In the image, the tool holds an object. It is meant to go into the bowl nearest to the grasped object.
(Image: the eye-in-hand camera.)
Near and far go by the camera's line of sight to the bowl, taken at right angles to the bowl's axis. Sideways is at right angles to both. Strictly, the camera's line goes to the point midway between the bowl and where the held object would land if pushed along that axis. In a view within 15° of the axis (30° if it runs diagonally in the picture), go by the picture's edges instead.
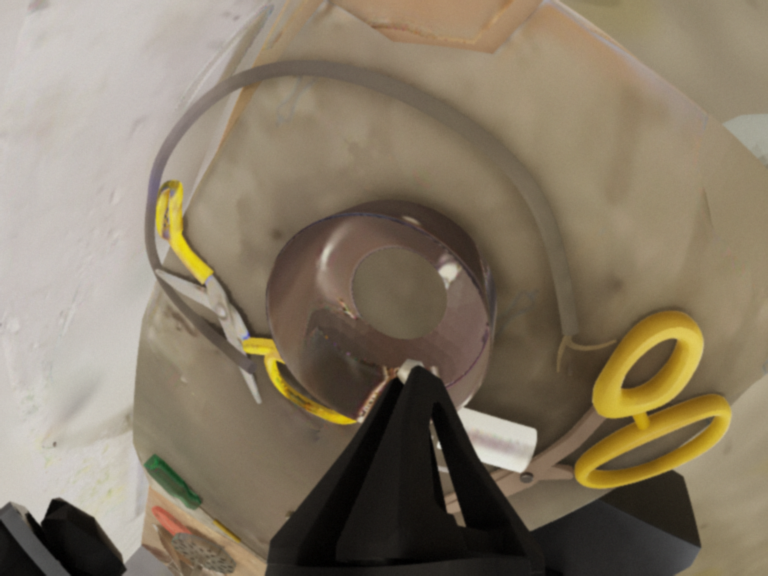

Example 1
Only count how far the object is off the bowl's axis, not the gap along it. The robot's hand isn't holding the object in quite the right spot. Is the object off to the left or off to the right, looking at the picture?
It's off to the right.
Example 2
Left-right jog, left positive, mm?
23 mm
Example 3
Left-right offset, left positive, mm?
-23 mm
